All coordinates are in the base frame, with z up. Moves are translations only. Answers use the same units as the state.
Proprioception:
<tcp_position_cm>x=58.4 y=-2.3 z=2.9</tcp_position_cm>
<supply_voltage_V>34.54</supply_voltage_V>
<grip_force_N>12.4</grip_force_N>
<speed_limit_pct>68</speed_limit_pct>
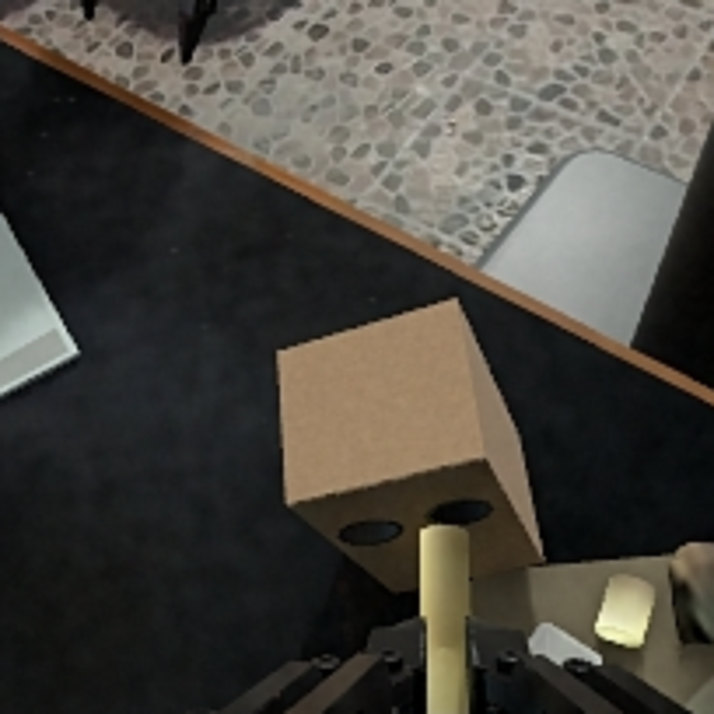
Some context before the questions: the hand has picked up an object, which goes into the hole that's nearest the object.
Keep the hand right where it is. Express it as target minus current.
x=0.0 y=0.0 z=0.0

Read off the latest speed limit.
68%
